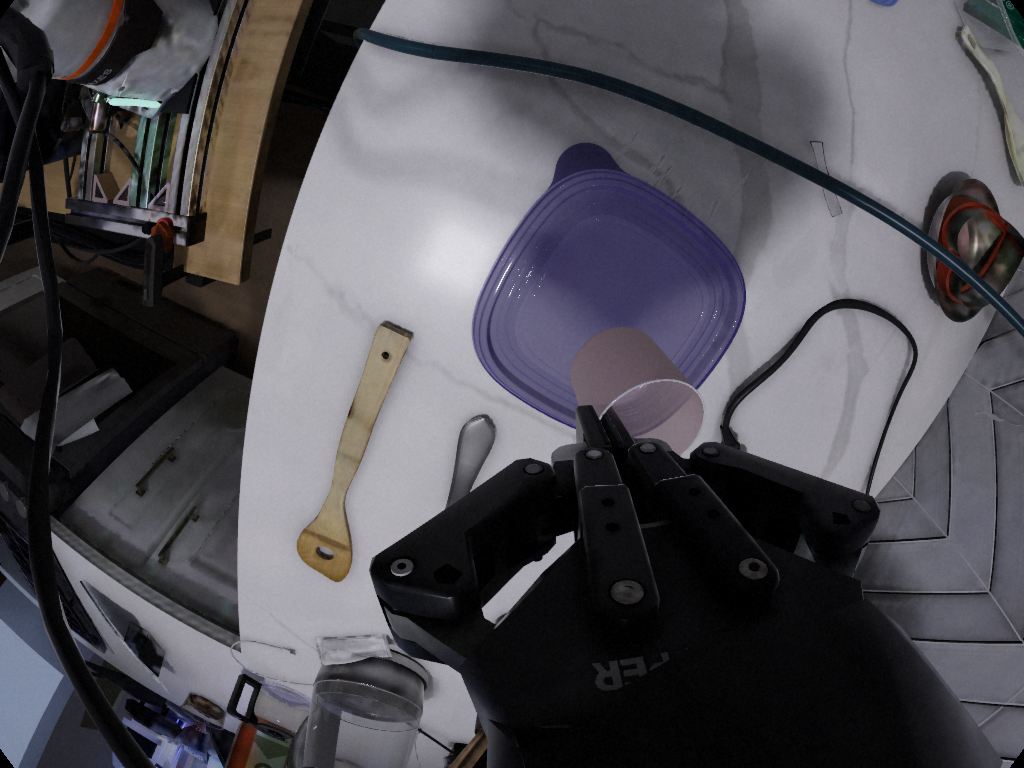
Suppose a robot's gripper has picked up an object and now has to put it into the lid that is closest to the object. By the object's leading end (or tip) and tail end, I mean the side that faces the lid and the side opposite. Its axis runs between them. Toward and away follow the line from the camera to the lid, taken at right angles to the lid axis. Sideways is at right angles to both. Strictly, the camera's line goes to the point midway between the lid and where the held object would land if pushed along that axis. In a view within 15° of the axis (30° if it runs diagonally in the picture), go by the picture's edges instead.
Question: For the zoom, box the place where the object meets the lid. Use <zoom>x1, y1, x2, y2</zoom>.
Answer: <zoom>350, 80, 920, 650</zoom>
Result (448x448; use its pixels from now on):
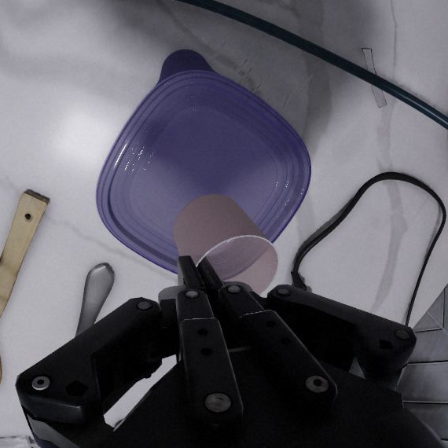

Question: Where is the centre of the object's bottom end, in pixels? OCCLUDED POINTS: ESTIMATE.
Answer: [207, 225]

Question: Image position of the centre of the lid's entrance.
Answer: [210, 189]

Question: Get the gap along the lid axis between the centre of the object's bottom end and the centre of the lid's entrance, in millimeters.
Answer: 78.3 mm

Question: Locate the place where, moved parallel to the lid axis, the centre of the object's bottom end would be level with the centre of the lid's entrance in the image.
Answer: [188, 185]

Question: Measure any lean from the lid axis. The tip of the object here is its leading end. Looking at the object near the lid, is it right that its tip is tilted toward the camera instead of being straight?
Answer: Yes

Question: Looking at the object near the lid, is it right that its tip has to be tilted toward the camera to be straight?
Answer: No

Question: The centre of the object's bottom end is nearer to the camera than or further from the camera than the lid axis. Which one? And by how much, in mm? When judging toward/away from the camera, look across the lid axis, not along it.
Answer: Nearer, 13.8 mm

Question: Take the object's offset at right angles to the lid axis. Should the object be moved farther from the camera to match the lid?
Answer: Yes

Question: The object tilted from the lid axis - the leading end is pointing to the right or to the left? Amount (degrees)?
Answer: Left, 2 deg

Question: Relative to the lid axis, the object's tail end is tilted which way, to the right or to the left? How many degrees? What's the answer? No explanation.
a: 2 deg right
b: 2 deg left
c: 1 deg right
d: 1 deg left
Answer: a
